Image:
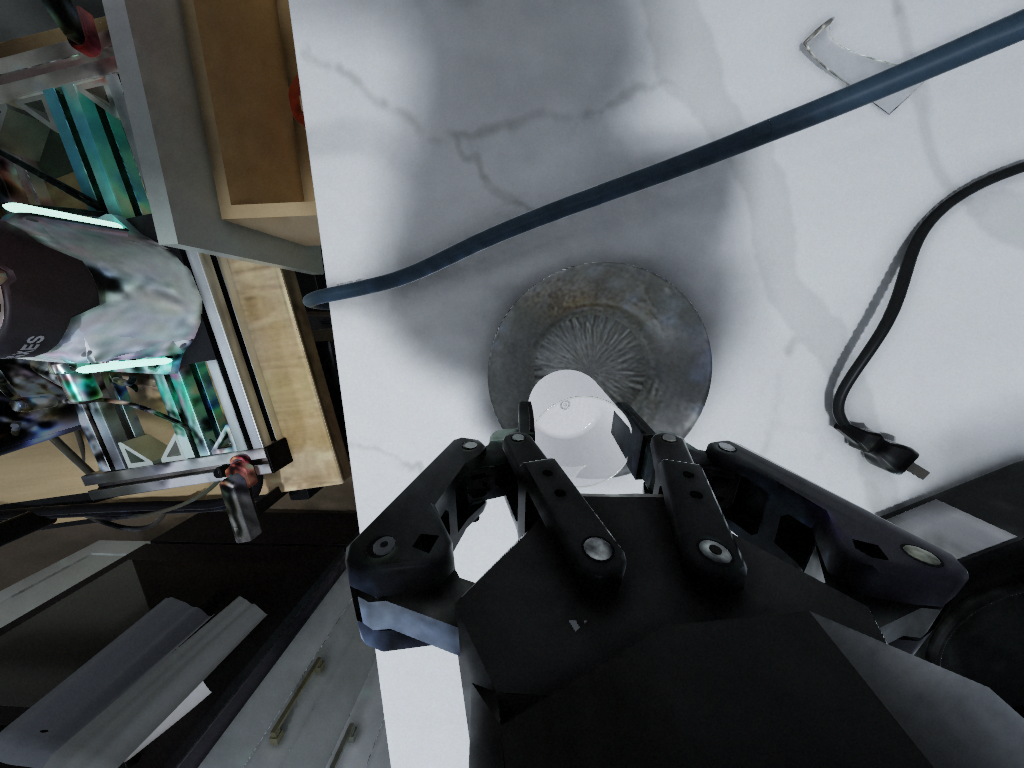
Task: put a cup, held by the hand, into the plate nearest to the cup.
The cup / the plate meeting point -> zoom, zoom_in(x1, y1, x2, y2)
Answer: zoom_in(270, 170, 810, 710)
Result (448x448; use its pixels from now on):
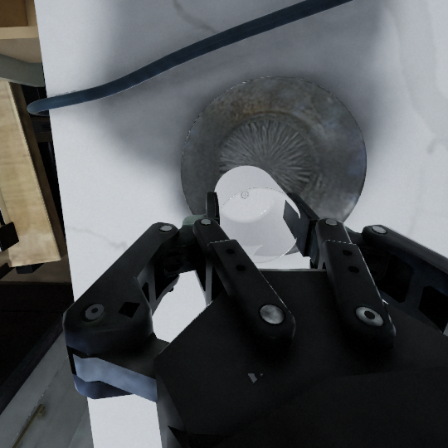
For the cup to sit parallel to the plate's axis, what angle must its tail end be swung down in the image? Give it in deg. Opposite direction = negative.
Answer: -6
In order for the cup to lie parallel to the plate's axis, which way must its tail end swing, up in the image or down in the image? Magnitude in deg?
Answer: 6° up
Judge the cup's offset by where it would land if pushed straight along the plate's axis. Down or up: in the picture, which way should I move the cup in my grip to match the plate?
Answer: up
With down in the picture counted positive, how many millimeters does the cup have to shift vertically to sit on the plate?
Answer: -15.1 mm
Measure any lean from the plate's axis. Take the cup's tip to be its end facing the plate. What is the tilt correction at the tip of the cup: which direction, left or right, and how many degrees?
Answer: Right, 3°
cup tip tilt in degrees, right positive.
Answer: -3
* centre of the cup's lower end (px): (244, 194)
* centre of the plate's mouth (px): (271, 172)
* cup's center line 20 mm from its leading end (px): (249, 205)
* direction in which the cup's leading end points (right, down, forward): [0.01, -0.31, 0.95]
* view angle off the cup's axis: 24°
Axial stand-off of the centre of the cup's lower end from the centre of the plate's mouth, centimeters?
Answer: Can't tell exactly at this size: about 0.00 to 0.80 cm. A closer look would help.
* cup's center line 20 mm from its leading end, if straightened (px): (247, 202)
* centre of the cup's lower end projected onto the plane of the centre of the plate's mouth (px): (244, 192)
